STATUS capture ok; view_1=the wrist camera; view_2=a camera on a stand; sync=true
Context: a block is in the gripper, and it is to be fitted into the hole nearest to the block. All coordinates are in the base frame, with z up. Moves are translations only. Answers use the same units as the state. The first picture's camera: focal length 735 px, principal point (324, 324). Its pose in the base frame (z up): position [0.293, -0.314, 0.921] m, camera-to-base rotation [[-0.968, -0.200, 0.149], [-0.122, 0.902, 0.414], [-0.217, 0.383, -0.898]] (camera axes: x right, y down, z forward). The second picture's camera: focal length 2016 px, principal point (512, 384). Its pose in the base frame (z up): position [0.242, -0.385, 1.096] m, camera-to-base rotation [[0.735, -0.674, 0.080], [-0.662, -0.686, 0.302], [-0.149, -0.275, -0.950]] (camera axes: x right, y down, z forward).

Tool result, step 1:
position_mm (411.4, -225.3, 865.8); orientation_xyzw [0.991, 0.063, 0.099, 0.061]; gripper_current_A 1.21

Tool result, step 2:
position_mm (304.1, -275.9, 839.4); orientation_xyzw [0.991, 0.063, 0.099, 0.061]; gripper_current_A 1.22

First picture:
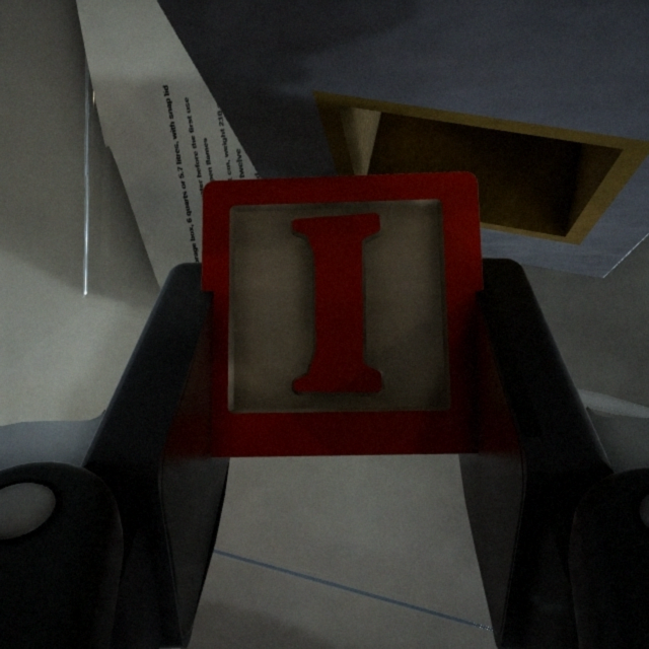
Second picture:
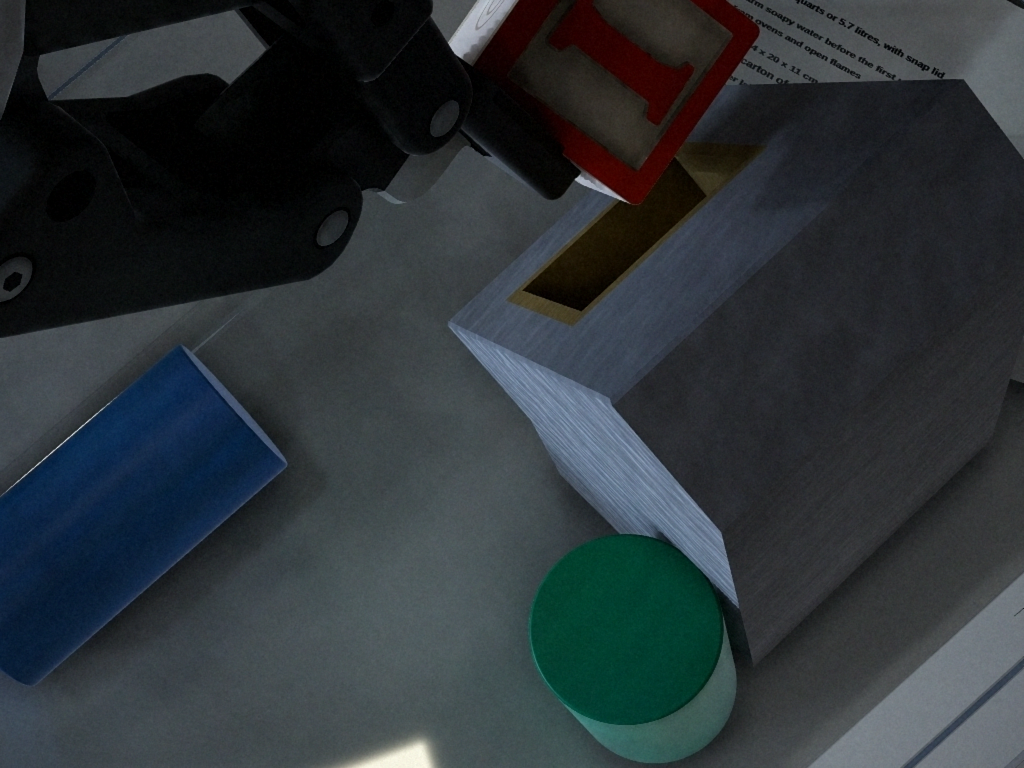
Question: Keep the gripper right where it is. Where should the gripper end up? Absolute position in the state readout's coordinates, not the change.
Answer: (304.1, -275.9, 839.4)

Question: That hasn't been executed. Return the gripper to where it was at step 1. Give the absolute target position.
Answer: (411.4, -225.3, 865.8)
